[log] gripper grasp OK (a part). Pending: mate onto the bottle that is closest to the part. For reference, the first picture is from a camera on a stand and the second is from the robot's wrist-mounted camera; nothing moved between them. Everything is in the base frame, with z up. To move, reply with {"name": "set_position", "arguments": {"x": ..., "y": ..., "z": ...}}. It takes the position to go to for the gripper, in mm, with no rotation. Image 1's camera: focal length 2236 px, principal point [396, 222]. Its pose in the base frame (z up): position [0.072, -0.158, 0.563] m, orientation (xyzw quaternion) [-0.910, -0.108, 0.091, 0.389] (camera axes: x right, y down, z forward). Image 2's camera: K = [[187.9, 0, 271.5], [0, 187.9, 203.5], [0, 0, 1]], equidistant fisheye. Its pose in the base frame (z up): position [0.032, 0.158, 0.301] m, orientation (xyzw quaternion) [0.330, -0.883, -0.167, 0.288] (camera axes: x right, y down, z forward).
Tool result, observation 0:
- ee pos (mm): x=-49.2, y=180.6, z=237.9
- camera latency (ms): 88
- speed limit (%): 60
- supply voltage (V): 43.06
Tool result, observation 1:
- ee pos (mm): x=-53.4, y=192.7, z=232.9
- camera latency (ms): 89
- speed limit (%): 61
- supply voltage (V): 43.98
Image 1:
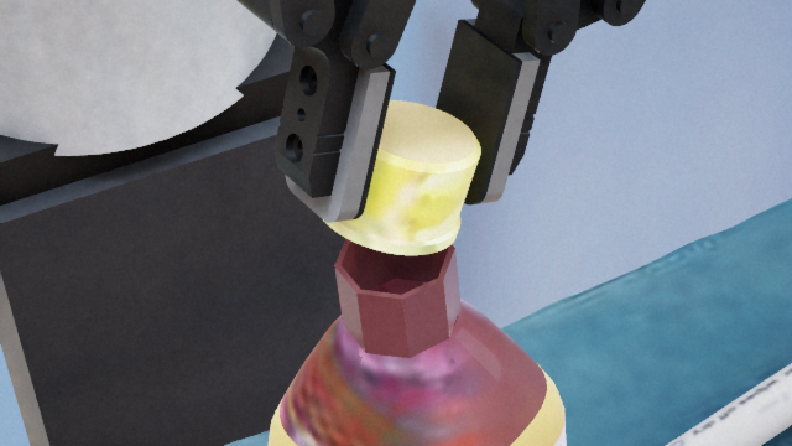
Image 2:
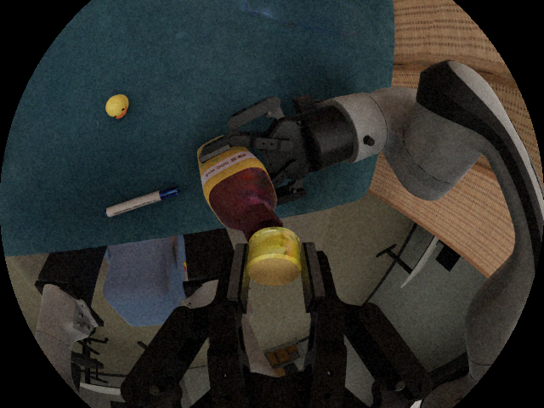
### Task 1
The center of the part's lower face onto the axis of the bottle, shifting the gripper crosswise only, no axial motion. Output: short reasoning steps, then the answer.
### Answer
Now at x=-53.4, y=192.7, z=232.9
Move by x=0.8, y=0.4, z=0.0
x: -53.4 + 0.8 = -52.6
y: 192.7 + 0.4 = 193.1
z: 232.9 + 0.0 = 232.9
Answer: {"name": "set_position", "arguments": {"x": -52.6, "y": 193.1, "z": 232.9}}
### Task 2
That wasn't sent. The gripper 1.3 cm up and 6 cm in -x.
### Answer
{"name": "set_position", "arguments": {"x": -113.4, "y": 192.7, "z": 245.9}}
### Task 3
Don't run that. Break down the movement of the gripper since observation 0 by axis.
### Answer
x=-4.2, y=12.1, z=-5.0
